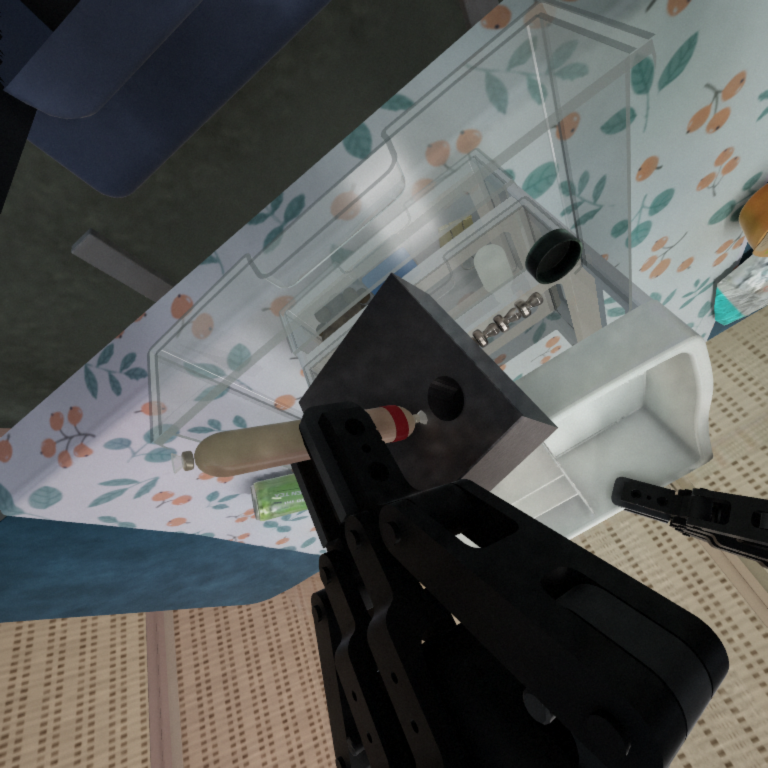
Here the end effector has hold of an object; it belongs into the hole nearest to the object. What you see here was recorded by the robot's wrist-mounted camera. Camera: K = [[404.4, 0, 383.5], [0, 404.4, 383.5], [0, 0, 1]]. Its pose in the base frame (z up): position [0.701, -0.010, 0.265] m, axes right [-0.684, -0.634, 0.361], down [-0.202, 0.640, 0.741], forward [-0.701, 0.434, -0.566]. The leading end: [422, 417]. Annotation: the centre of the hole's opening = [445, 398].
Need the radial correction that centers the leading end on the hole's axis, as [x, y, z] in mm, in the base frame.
[0.0, -12.2, -0.3]

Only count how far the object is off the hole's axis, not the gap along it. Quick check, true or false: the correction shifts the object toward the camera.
True

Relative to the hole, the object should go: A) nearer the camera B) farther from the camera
A

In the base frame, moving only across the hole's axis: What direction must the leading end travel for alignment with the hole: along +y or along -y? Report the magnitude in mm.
12.2 mm -y

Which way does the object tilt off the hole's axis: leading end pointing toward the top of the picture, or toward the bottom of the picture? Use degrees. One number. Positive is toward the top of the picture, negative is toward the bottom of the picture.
19

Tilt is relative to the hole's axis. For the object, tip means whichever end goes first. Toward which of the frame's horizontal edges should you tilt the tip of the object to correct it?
Toward the bottom edge

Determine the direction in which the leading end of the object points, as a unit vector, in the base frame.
[-0.94, -0.34, -0.09]

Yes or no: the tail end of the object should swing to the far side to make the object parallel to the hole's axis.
No

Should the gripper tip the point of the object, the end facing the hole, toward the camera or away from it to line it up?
Away from it

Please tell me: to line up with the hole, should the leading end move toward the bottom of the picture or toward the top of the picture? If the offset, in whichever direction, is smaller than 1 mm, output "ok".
Up
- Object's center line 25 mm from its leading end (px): [371, 426]
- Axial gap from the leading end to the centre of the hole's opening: 1.0 mm
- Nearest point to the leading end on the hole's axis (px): [443, 397]
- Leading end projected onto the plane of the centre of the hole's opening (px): [424, 417]
